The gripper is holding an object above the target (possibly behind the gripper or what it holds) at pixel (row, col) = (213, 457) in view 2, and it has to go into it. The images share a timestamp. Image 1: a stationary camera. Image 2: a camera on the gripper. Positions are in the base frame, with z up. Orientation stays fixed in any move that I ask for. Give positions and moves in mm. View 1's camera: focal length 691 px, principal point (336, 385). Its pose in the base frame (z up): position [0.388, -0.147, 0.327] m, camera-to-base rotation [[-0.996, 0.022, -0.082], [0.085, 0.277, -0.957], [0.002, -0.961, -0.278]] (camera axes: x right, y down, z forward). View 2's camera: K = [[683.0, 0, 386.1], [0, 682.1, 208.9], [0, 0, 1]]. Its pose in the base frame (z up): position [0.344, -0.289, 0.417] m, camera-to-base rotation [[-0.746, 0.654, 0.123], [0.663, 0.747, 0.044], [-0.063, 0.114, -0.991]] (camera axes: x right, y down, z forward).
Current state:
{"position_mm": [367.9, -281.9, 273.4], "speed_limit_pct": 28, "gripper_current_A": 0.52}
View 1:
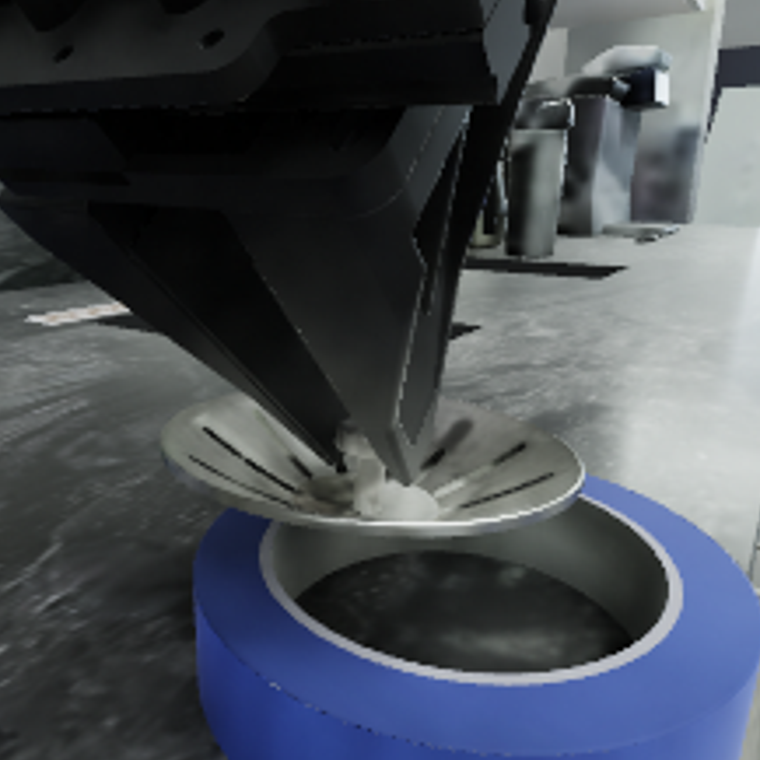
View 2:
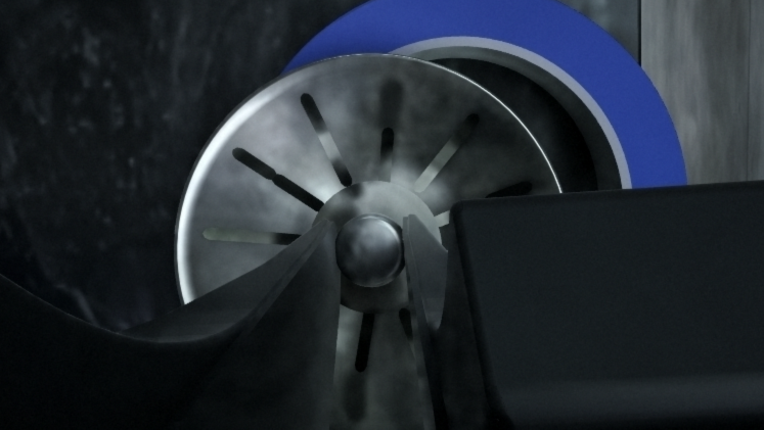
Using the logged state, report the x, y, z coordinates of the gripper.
[367.9, -281.9, 273.4]
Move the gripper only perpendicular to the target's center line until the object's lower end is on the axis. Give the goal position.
[349.0, -274.5, 273.4]
